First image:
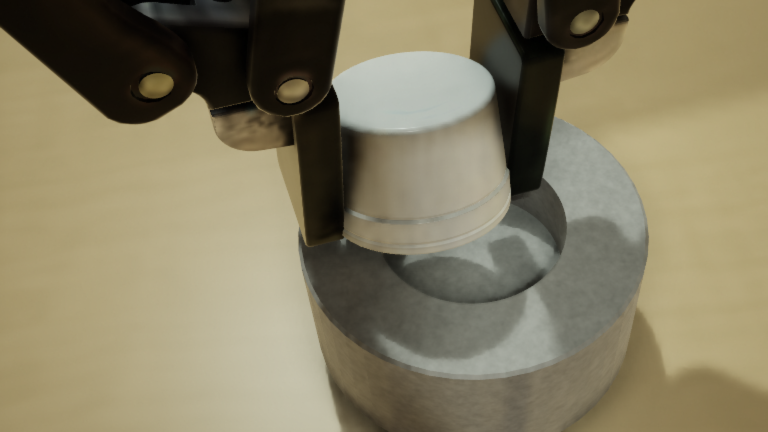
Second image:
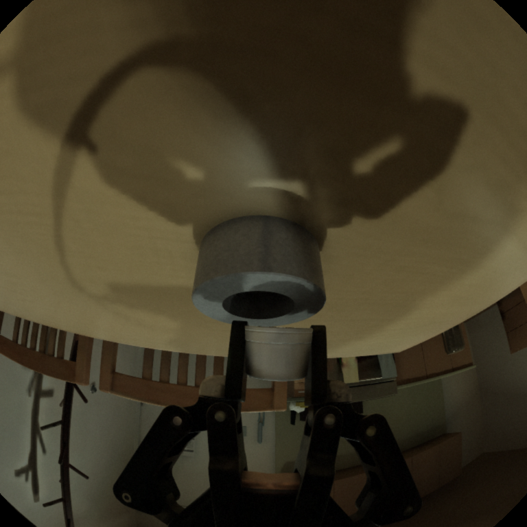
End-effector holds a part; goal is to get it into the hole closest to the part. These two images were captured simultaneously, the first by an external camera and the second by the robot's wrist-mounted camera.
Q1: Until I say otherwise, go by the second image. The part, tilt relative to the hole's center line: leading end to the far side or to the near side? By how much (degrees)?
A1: Near side, 18°
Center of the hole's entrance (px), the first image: (470, 223)
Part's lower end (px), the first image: (419, 202)
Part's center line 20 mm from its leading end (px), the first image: (409, 103)
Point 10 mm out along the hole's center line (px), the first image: (470, 190)
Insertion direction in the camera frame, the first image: [0.07, 0.61, 0.79]
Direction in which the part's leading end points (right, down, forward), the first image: [0.11, 0.83, 0.55]
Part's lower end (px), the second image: (278, 327)
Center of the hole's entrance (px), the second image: (258, 307)
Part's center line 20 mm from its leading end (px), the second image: (276, 368)
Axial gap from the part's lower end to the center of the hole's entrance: 10.4 mm
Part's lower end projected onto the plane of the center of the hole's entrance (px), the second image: (278, 307)
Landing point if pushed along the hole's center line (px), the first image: (422, 236)
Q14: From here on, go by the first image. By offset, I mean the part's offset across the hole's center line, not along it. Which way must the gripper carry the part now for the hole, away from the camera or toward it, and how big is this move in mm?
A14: Away from the camera, 2.6 mm.
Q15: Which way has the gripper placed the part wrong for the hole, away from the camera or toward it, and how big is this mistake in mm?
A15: Toward the camera, 2.6 mm.
